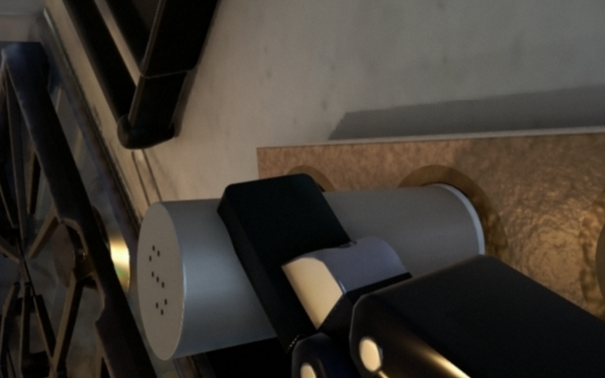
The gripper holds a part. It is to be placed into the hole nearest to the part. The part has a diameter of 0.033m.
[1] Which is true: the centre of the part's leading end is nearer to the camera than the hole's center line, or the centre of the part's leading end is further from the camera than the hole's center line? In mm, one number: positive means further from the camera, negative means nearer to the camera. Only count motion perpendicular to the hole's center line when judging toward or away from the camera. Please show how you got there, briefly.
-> Leading end at (443, 241), hole at (441, 246)
Gap along the axis ≈ 3.5 mm
Pushed straight in, it lands at (451, 239)
Its miss has a component of 11.4 px nearer to the camera
Scale that way ≈ 2.47 px/mm
Offset = 11.4 / 2.47 = 4.6 mm
=> -4.6

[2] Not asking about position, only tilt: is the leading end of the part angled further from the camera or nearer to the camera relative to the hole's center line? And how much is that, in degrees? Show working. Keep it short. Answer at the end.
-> If it were straight, the part would be seen about 44° from end-on
It's seen about 48° from end-on
Its back end leans 48 - 44 = 4° further from the camera, so its leading end points nearer to the camera
=> nearer, 4°
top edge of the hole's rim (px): (422, 183)
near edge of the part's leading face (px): (483, 229)
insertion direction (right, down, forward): [0.74, -0.07, 0.66]
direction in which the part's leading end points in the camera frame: [0.80, 0.01, 0.60]
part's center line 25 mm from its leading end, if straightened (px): (377, 260)
